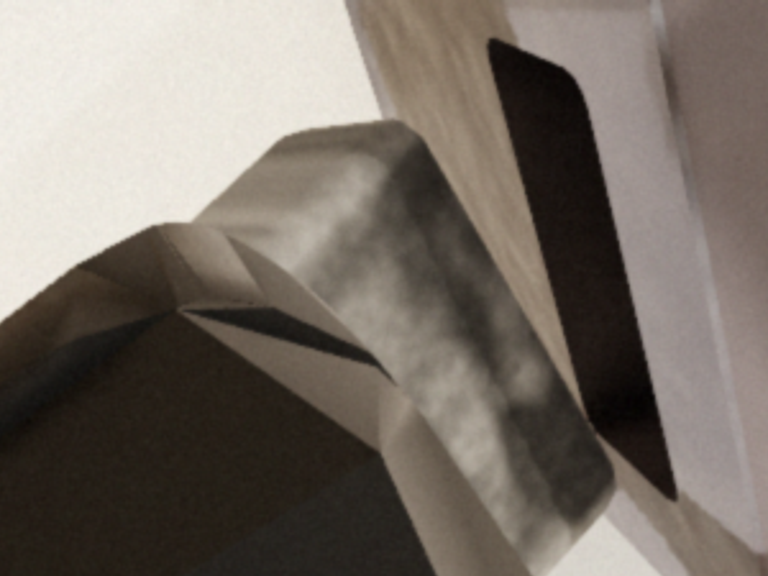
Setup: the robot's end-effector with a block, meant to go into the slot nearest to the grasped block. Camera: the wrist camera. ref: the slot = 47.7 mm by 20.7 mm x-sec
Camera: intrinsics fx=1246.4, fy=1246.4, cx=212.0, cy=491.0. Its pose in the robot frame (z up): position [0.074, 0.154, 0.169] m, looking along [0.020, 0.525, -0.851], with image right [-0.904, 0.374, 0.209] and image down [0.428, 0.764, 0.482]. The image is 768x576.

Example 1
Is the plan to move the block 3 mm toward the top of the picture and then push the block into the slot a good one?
Not yet. That move goes the wrong way. Tilt the block's tail end 19° toward the top of the picture and 15° further from the camera, pivoting on its leading end. Twist it 6° clockwise, as seen from its tail end. Move the block 3 mm toward the bottom of the picture. Then guide it straight in.
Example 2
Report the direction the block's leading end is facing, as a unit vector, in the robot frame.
[-0.92, -0.15, -0.37]
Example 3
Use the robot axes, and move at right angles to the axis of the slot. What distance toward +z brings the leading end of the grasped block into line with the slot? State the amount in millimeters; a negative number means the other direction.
1
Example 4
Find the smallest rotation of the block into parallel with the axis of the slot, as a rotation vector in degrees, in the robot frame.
[0, 22, -9]
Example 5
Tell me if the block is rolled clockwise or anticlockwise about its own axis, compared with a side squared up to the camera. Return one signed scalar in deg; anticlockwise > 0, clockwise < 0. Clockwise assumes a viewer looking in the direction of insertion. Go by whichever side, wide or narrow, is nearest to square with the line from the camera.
-30
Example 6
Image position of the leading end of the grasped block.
(469, 305)
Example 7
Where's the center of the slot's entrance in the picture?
(584, 279)
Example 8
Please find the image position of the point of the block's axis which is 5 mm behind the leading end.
(437, 338)
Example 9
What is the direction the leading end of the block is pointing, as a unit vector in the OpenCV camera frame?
[0.69, -0.69, 0.22]
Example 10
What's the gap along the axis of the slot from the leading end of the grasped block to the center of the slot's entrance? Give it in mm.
11 mm
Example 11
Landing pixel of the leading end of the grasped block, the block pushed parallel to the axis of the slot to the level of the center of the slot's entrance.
(574, 255)
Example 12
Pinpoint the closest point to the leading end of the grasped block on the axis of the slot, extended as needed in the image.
(480, 329)
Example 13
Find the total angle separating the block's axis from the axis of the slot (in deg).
24
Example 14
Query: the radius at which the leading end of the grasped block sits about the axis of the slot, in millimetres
3
